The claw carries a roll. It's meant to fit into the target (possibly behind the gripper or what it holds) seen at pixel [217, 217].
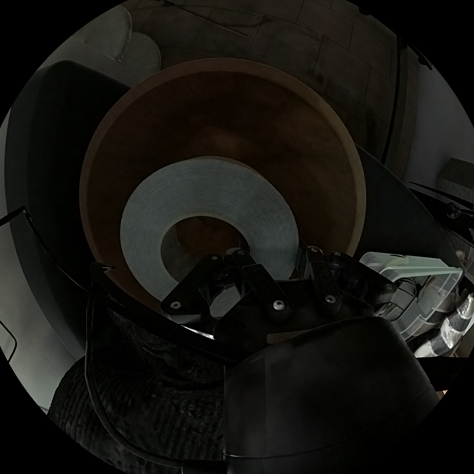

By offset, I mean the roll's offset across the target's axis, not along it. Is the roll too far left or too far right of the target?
left
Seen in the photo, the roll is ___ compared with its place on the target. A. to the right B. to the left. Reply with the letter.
B
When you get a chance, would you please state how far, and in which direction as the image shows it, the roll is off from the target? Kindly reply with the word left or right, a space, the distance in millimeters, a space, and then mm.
left 3.2 mm
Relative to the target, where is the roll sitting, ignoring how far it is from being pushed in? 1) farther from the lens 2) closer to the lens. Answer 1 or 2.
1
